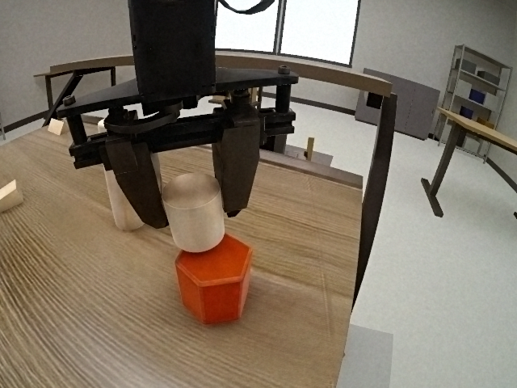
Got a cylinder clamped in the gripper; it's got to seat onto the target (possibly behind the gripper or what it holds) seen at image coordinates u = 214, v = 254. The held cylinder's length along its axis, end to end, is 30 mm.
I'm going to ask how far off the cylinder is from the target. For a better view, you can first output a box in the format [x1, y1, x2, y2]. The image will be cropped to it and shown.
[90, 150, 250, 310]
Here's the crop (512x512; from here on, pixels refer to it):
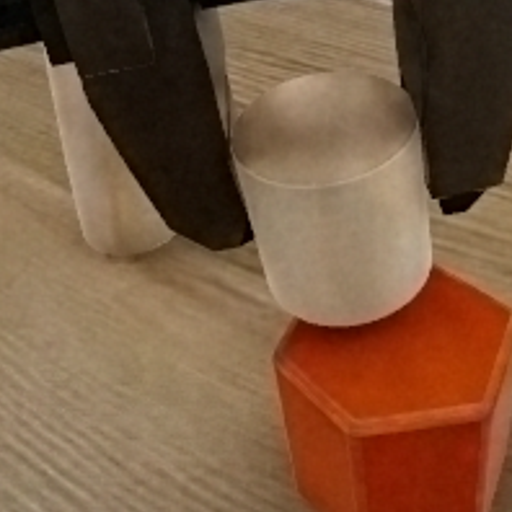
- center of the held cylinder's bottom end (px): (349, 263)
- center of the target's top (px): (400, 333)
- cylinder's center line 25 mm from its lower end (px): (325, 149)
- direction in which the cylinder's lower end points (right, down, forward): [-0.01, 0.79, 0.61]
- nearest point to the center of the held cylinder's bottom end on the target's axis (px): (400, 313)
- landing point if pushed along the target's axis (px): (350, 283)
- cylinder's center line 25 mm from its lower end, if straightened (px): (343, 139)
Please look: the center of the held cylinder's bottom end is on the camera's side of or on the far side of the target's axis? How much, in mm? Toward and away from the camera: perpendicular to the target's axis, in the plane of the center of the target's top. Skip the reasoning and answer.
far side, 12.7 mm
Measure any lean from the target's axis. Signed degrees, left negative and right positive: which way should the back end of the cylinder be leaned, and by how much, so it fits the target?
+6°
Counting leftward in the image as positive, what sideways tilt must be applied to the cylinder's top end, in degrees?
-6°
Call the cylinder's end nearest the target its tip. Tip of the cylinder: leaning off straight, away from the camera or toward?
Away
